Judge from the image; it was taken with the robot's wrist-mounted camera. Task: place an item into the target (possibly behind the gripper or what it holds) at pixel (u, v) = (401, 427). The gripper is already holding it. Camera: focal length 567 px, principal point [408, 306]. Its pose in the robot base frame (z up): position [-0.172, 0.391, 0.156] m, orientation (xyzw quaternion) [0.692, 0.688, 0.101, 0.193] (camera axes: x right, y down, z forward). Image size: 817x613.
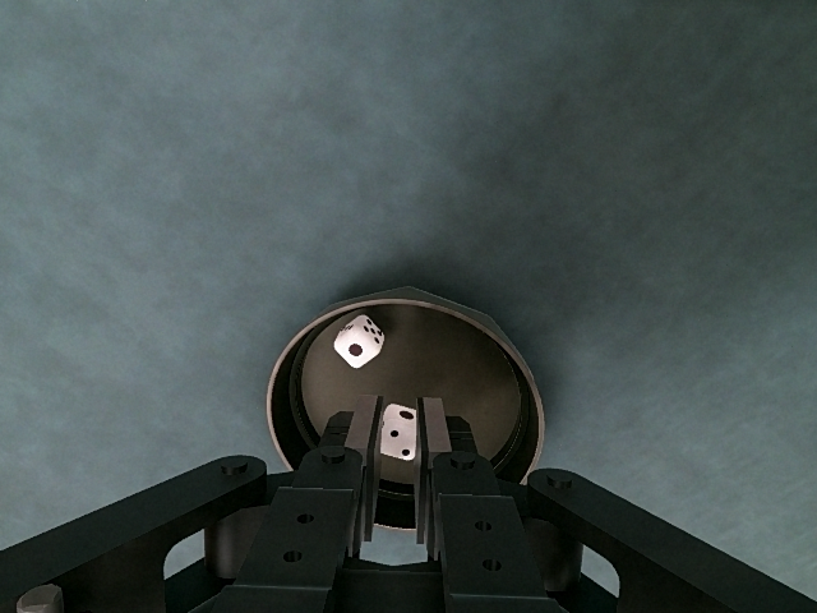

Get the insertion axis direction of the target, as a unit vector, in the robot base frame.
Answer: [0.00, 0.00, -1.00]
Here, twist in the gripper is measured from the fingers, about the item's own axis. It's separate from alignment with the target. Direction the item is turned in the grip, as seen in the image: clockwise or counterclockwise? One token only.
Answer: clockwise
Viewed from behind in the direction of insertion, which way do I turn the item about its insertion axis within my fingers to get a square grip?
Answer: Anticlockwise
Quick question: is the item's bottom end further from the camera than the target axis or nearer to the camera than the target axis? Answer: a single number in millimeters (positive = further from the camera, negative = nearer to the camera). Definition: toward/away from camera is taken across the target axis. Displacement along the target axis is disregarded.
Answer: -5.8
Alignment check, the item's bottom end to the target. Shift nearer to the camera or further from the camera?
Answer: further
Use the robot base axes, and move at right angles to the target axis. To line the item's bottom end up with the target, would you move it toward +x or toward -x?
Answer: +x
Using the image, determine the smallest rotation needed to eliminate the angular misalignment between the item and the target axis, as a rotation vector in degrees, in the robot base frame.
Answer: [7, 4, 0]
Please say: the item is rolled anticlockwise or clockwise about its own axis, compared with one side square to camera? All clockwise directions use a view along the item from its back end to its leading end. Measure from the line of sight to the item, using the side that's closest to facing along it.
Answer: clockwise
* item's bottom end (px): [400, 420]
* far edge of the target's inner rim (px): [378, 524]
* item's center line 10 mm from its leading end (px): [400, 441]
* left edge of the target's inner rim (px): [270, 395]
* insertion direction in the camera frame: [0.13, -0.41, 0.91]
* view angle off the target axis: 37°
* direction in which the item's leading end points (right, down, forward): [0.00, -0.35, 0.94]
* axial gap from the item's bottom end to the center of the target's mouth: 5.0 mm
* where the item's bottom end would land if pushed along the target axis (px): [403, 410]
